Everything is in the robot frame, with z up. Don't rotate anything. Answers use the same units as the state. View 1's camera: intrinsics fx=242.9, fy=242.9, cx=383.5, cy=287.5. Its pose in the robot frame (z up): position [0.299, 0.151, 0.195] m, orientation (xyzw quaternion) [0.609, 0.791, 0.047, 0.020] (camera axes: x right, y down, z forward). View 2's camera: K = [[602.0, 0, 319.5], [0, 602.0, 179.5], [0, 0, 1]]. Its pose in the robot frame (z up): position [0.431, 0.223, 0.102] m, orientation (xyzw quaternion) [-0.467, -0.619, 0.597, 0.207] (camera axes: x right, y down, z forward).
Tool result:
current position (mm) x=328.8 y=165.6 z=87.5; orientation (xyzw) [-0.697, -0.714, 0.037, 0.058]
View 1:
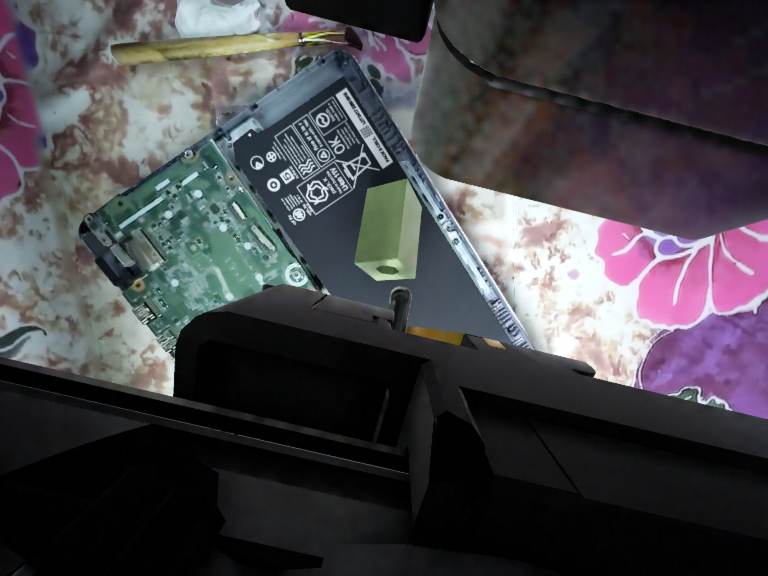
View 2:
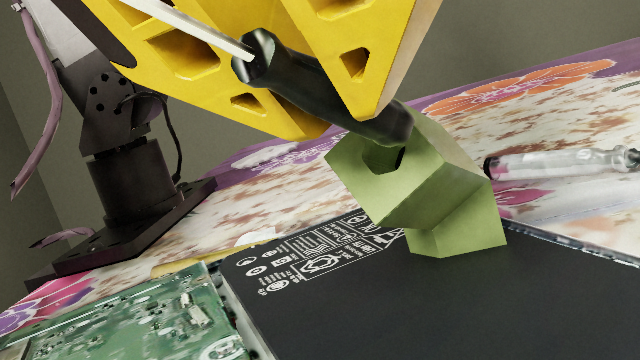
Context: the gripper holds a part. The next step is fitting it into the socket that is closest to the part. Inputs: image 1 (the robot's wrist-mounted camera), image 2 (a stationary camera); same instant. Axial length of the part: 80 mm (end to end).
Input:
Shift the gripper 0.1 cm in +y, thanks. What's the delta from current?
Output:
x=0.0 y=1.0 z=0.0
